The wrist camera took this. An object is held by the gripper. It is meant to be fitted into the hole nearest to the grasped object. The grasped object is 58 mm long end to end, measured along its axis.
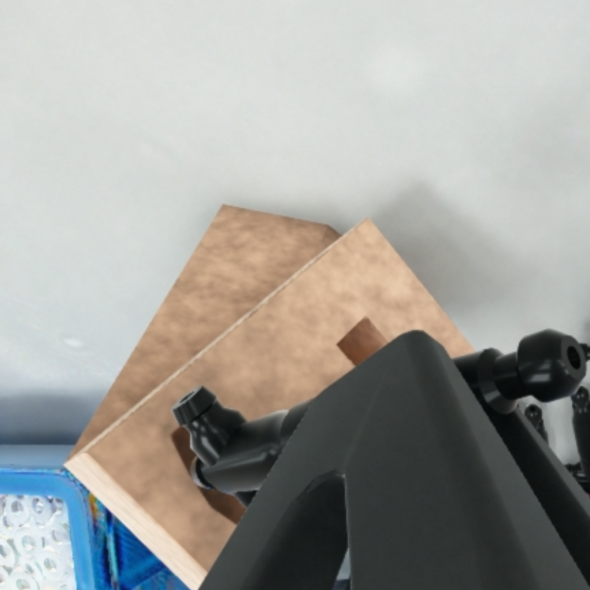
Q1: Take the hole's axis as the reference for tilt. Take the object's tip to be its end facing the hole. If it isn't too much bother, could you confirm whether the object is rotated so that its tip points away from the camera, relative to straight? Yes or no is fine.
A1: No
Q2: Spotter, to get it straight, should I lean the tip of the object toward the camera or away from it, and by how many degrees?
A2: Away from the camera, 14°
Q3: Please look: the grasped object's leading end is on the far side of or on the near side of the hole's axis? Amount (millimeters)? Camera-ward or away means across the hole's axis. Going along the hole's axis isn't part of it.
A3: near side, 11.1 mm
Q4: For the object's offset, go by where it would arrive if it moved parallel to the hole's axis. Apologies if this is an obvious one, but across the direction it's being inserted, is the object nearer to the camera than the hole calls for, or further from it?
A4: nearer
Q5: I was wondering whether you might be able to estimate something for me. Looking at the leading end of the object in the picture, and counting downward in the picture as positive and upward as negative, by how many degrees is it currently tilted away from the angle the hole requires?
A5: +3°
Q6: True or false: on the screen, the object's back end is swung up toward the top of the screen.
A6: True
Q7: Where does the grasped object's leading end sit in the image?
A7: (206, 470)
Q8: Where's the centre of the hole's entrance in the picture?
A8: (240, 476)
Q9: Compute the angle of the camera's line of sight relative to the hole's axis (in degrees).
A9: 18°
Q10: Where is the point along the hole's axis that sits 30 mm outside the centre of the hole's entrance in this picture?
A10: (313, 464)
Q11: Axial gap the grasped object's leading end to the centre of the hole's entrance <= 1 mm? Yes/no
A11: no
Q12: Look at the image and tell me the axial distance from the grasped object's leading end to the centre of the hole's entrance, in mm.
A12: 20.0 mm
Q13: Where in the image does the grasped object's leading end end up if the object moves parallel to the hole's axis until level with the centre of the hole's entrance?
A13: (170, 477)
